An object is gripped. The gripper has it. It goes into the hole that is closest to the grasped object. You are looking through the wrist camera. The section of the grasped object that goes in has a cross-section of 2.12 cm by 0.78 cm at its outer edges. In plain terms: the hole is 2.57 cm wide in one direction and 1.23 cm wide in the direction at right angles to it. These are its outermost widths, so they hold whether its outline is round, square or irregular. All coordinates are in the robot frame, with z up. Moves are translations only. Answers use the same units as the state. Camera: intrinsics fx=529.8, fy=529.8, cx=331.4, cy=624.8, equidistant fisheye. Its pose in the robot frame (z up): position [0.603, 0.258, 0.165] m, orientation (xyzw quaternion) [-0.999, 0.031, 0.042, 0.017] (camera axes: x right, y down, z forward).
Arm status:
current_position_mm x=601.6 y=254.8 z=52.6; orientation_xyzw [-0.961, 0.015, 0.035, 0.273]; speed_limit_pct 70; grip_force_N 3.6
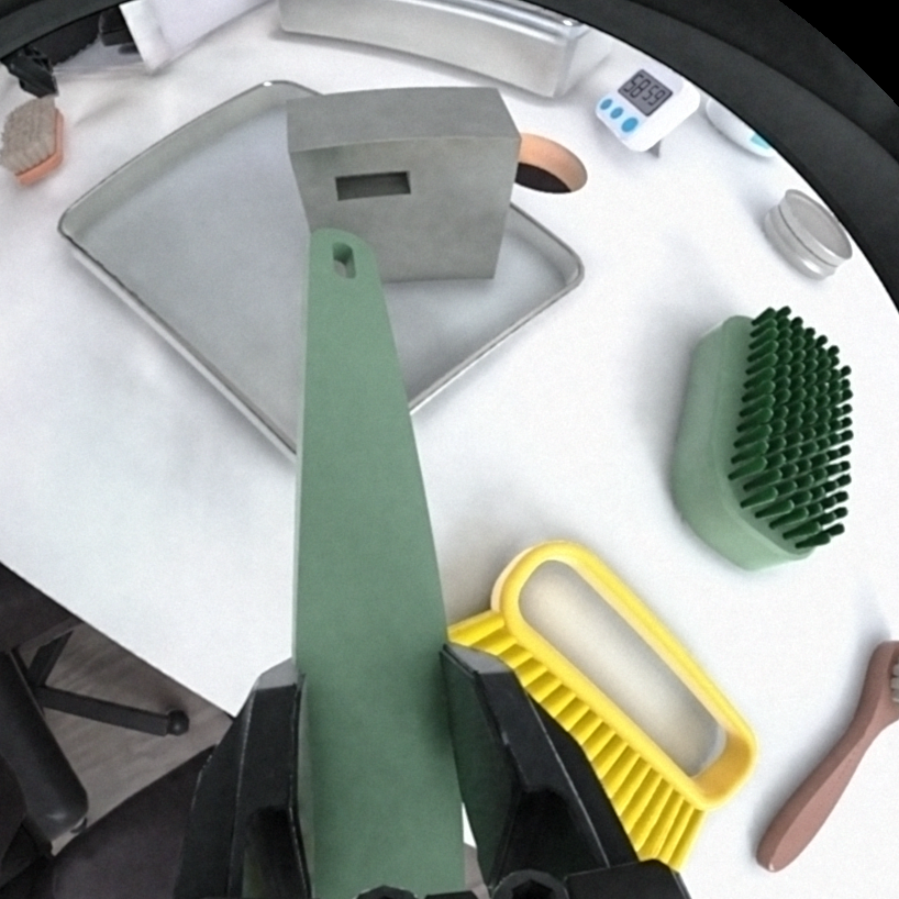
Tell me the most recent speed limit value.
70%

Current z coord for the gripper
52.6
